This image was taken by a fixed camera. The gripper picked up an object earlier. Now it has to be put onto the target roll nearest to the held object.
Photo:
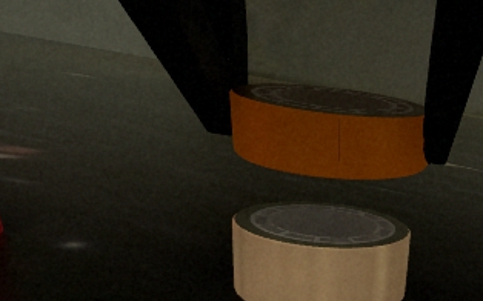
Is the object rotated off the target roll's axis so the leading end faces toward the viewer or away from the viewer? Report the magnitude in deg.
Away, 4°

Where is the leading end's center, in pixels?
(334, 154)

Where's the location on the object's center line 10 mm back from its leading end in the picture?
(335, 109)

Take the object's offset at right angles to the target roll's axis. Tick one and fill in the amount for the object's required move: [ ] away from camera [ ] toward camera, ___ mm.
Away from camera, 3.6 mm

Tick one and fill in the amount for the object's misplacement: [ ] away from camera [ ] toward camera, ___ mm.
Toward camera, 3.6 mm

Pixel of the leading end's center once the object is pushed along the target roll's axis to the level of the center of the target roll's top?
(331, 226)

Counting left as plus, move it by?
1.5 mm

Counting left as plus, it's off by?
-1.5 mm

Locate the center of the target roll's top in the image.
(325, 222)

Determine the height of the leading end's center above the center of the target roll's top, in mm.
17.1 mm
